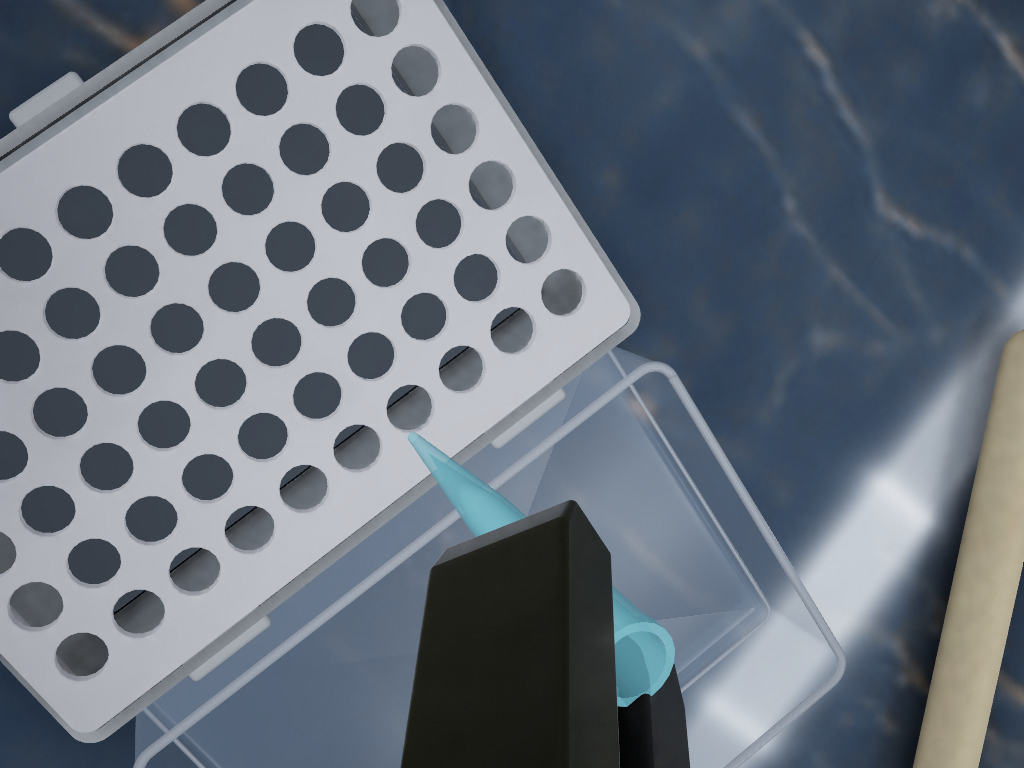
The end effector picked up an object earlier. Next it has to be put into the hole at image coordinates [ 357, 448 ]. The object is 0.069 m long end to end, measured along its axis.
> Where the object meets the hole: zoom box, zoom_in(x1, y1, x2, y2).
zoom_in(290, 340, 510, 560)
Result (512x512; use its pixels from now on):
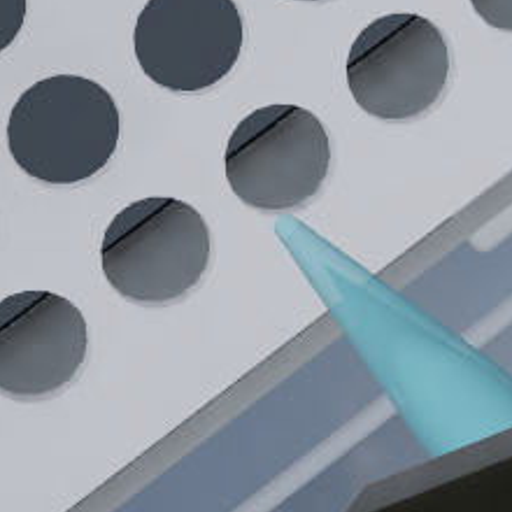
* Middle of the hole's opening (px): (158,252)
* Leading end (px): (285,225)
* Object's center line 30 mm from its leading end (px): (458,400)
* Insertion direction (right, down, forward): [-0.28, -0.16, 0.95]
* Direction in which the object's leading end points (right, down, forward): [-0.40, -0.28, 0.87]
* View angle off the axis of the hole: 15°
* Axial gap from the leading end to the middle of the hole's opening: 10.6 mm
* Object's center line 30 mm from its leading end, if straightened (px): (394,335)
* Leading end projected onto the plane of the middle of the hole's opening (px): (254,194)
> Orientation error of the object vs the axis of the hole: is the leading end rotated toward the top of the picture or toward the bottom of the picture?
Up
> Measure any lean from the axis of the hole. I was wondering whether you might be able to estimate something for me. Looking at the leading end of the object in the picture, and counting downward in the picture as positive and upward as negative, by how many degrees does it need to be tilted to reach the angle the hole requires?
+8°
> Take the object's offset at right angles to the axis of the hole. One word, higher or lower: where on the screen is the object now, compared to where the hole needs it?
higher
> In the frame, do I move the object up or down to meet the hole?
down
